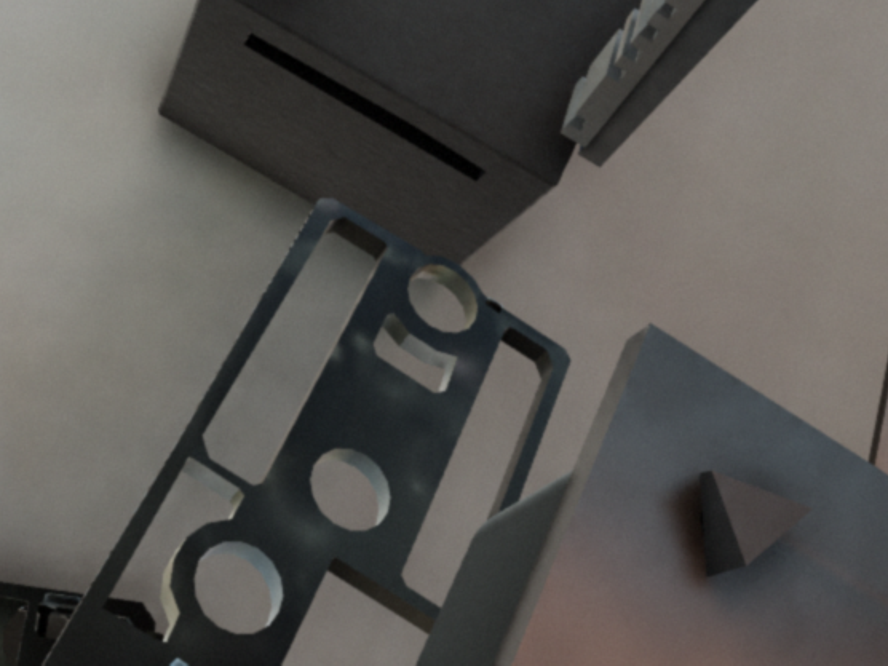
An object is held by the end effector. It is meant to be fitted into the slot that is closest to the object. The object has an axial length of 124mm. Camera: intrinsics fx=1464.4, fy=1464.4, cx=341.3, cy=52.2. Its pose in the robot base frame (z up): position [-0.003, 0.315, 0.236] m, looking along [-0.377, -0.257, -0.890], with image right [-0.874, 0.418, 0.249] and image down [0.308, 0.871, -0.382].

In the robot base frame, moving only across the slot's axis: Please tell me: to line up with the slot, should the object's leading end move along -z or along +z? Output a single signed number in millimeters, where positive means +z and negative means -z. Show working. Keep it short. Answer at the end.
Move right ≈ -20.5 mm, along [-0.60, 0.79, 0.11]
Move farther from the camera ≈ 10.8 mm, along [-0.07, 0.09, -0.99]
z: -20.5 × 0.11 + 10.8 × -0.99 = -12.9 mm
So: -12.9
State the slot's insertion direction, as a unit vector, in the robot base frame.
[-0.80, -0.60, 0.00]
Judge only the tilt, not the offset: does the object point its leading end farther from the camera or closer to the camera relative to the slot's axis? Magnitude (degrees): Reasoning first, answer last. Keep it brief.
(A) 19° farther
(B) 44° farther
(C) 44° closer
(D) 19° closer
If it were straight, the object would be seen about 68° from end-on
It's seen about 49° from end-on
Its back end leans 68 - 49 = 19° closer to the camera, so its leading end points farther from the camera
So: A
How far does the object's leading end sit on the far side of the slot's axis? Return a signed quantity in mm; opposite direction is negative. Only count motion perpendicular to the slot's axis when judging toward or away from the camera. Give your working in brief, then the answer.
Leading end at [447, 268], slot at [364, 106]
Gap along the axis ≈ 20.4 mm
Pushed straight in, it lands at [508, 144]
Its miss has a component of 33.8 px closer to the camera
Scale that way ≈ 3.14 px/mm
Offset = 33.8 / 3.14 = 10.8 mm
So: -10.8
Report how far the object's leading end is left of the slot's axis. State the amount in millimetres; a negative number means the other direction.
-20.5
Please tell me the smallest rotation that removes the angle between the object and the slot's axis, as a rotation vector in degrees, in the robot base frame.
[-11, 15, 3]
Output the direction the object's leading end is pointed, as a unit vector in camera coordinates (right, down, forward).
[0.38, -0.58, 0.72]
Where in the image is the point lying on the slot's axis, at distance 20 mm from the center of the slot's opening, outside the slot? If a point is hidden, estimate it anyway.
[301, 219]
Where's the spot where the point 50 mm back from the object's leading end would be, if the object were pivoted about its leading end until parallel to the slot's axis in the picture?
[269, 628]
